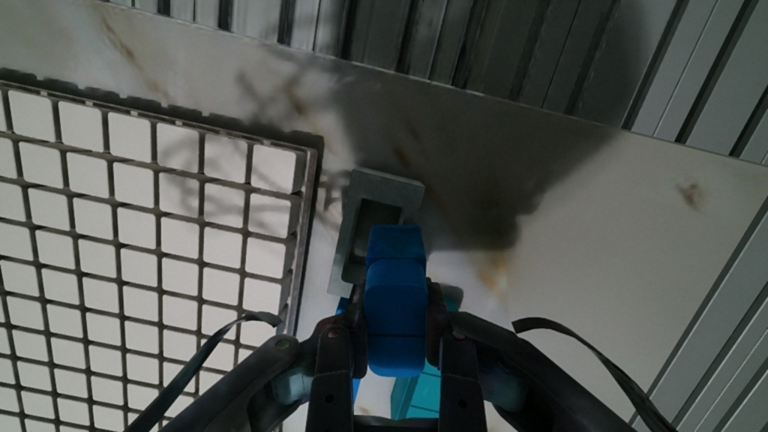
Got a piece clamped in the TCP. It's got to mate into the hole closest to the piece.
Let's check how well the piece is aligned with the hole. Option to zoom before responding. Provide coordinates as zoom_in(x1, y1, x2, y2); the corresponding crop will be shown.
zoom_in(210, 120, 470, 380)
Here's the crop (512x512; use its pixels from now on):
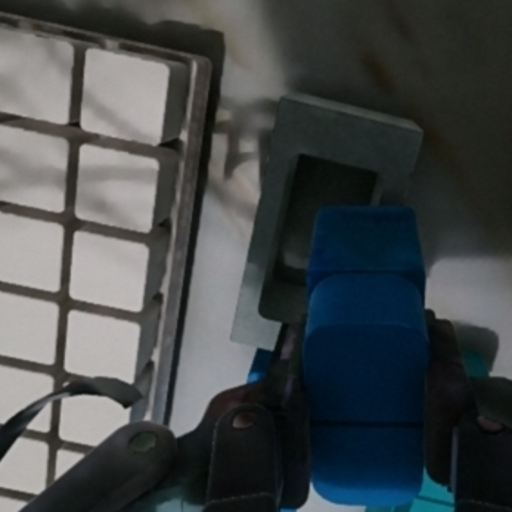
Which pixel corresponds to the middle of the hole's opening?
(318, 248)
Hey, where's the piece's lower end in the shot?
(366, 289)
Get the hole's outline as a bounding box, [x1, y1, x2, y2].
[255, 151, 386, 337]
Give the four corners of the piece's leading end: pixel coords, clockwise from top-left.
(315, 205), (416, 205), (410, 361), (323, 360)
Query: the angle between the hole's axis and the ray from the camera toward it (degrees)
21°
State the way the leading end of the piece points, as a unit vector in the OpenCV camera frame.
[0.04, -0.39, 0.92]
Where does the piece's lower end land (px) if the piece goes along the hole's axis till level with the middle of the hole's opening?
(365, 276)
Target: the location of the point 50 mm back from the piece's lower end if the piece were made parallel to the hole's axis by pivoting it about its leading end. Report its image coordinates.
(369, 377)
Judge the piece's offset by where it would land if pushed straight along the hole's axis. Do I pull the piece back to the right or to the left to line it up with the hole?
left
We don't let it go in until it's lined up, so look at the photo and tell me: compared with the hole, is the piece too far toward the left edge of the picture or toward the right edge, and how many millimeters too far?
Toward the right edge, 18.1 mm
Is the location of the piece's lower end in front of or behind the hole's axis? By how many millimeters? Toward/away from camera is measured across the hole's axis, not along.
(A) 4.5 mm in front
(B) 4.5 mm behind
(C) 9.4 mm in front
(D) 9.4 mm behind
D
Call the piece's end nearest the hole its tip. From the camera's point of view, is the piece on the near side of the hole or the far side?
The far side.
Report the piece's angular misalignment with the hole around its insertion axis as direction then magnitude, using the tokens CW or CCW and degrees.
CCW 15
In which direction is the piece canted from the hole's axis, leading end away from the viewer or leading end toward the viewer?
Toward
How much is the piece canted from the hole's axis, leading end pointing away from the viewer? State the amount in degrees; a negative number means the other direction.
-9
